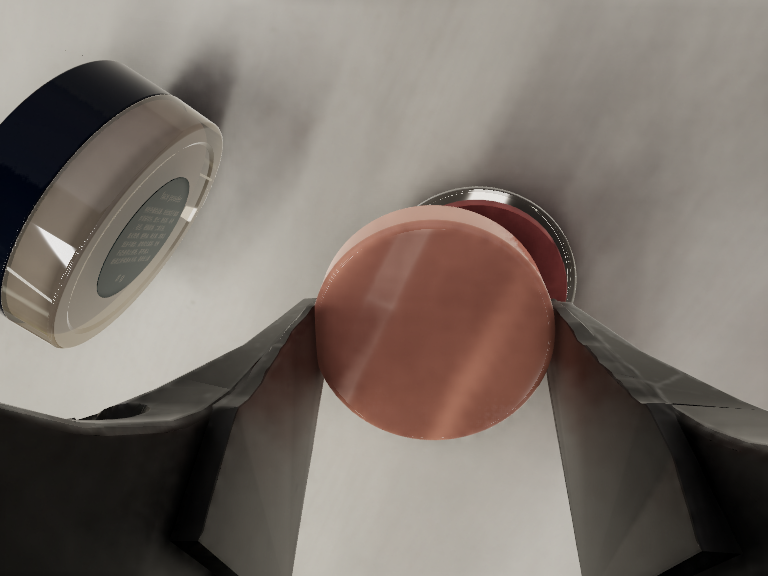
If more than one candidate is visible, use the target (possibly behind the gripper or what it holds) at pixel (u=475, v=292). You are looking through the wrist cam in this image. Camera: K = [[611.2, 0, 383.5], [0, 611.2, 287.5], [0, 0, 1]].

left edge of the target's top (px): [385, 284]
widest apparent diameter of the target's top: 182 px
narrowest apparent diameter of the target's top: 165 px
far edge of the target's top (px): [467, 370]
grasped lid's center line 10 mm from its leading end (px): [431, 333]
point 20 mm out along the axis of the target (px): [474, 323]
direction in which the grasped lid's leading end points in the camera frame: [0.07, -0.36, 0.93]
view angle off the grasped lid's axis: 24 degrees

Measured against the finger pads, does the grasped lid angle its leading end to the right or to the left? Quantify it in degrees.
0 degrees

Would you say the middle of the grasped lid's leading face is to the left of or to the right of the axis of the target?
left

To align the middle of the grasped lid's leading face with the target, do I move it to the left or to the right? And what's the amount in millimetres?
right, 10.6 mm

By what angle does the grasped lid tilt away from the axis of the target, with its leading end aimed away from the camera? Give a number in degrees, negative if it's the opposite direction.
1

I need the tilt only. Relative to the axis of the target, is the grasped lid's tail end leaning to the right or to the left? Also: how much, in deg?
right, 4 degrees

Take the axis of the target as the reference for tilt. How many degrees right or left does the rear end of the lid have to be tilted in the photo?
4° left.
